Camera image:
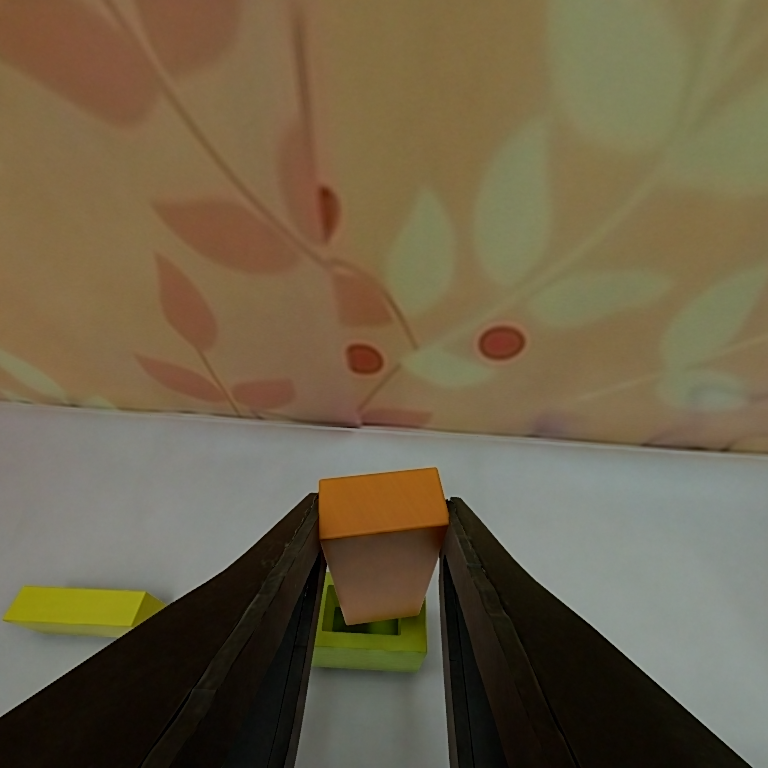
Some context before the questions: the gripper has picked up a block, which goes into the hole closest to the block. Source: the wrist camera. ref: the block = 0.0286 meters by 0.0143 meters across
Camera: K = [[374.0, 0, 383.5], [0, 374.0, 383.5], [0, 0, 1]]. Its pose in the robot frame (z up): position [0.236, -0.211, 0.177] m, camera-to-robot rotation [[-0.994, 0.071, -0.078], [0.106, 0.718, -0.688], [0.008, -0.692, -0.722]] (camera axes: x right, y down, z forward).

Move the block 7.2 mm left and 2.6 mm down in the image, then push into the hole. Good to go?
Not yet. Roll the block 10° clockwise, as seen from its top. Then make that move, and slide it straight in.
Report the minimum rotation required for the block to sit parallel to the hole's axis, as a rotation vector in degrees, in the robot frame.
[1, 0, 0]
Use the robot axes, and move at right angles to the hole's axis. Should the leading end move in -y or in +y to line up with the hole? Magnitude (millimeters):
1.9 mm +y
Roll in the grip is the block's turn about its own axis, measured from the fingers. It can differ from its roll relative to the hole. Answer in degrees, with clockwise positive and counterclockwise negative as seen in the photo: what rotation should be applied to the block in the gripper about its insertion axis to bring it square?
+10°
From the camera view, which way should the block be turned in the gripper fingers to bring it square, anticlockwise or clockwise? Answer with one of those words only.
clockwise
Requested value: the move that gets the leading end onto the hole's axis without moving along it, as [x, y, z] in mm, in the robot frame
[7.4, 1.9, 0.0]
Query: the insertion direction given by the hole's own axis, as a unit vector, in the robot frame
[0.00, 0.00, -1.00]
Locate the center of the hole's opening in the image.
(362, 609)
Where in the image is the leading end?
(380, 600)
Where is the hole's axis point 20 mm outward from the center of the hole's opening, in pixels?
(361, 594)
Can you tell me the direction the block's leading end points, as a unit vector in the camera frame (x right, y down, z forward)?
[-0.01, 0.68, 0.73]
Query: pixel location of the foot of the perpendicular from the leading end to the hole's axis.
(362, 607)
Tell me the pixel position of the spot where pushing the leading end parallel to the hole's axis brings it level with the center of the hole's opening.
(380, 601)
